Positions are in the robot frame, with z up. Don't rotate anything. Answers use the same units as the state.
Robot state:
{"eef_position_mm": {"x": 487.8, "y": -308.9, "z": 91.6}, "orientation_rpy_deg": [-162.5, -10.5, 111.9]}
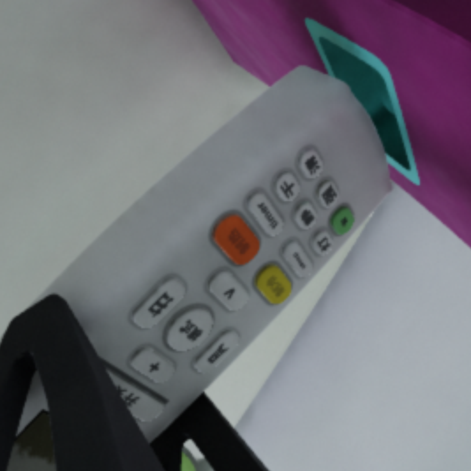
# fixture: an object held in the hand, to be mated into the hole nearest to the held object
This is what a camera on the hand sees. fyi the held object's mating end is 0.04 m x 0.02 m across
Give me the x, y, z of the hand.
{"x": 487.8, "y": -308.9, "z": 91.6}
